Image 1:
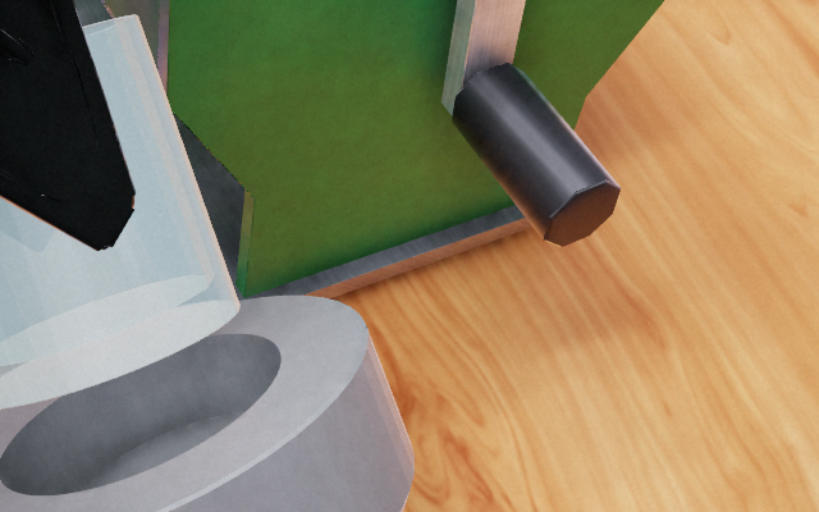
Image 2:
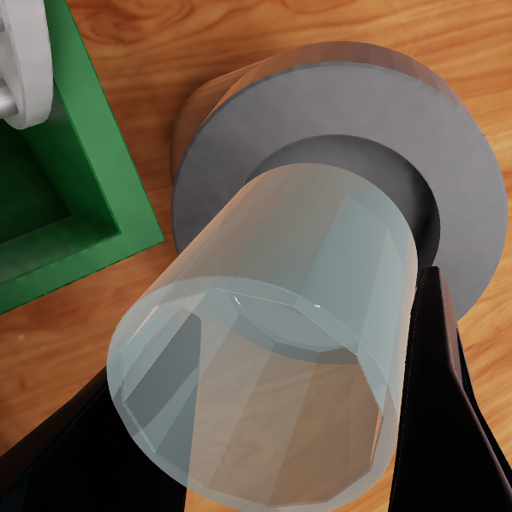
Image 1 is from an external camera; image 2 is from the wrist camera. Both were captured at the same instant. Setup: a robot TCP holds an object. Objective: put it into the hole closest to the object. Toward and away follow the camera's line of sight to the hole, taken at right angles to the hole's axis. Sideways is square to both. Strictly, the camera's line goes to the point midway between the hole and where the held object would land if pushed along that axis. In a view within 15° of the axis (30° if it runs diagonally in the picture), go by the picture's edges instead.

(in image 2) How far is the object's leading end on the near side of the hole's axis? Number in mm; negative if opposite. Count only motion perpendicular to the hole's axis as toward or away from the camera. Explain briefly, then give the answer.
Image 2: leading end at (313, 261), hole at (333, 236)
Image 1: leading end at (108, 351), hole at (140, 408)
Let g be the gap along the axis, d the offset away from image 2's camera, and s the offset to the right in image 2
s ≈ -5.3 mm
In image 2 it looks 7.9 mm out along the axis: 0.46 g + 0.89 d + 0.03 s = 7.9
In image 1 it looks 13.9 mm out along the axis: 0.93 g + 0.08 d - 0.35 s = 13.9
Solving: g = 12.7 mm, d = 2.5 mm
Answer: -2.5
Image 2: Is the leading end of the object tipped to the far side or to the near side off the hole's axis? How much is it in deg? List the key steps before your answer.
Leading end at (313, 261)
50 mm back along its center line: (266, 362)
If it were straight, that would be at (299, 374)
The difference has a component of 6.4 px to the near side
At about 3.48 px/mm, that's 6.4 / 3.48 = 1.8 mm
Its tail end leans asin(1.8 / 50) = 2° that way, so its leading end points to the far side
Answer: far side, 2 deg
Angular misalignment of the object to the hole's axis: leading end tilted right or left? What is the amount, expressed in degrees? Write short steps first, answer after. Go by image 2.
Leading end at (313, 261)
50 mm back along its center line: (266, 362)
If it were straight, that would be at (299, 374)
The difference has a component of 34.0 px left
At about 4.53 px/mm, that's 34.0 / 4.53 = 7.5 mm
Its tail end leans asin(7.5 / 50) = 9° that way, so its leading end points right
Answer: right, 9 deg
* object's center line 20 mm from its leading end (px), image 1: (76, 265)
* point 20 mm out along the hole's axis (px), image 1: (104, 327)
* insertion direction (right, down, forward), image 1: [0.32, 0.89, 0.33]
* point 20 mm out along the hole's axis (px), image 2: (331, 268)
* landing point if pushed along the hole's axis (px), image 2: (316, 241)
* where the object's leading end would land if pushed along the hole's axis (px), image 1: (131, 402)
